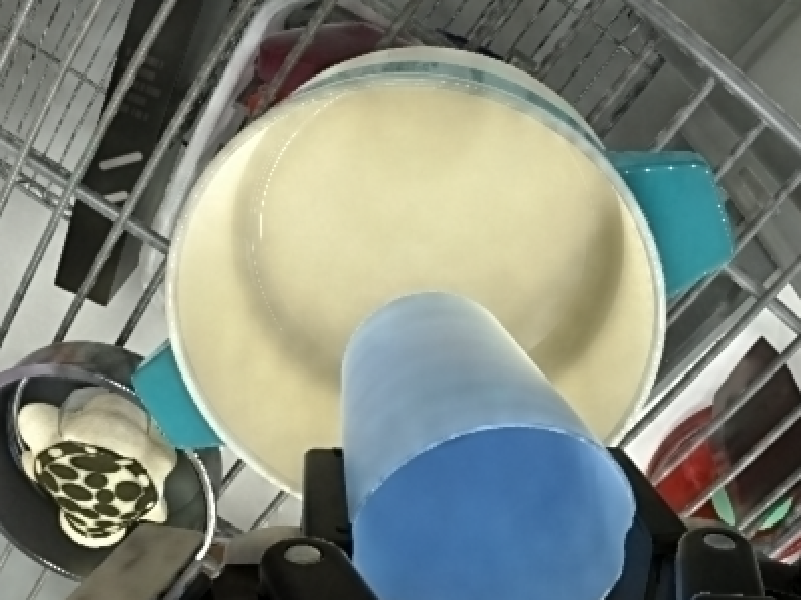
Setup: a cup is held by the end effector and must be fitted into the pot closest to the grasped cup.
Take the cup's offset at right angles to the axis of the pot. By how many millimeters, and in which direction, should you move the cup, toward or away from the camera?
1.7 mm away from the camera
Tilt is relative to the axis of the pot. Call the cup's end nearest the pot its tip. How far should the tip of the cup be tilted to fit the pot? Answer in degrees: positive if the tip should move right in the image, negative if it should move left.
+13°
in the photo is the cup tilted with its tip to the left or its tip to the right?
left
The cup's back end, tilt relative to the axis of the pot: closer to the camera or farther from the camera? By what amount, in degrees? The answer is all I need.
closer, 5 degrees
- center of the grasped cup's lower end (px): x=426, y=367
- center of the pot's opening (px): x=410, y=331
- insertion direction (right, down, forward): [0.17, -0.50, 0.85]
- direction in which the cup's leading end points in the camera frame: [-0.07, -0.45, 0.89]
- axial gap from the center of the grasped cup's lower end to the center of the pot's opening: 0.0184 m
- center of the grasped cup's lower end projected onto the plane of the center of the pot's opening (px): x=431, y=329
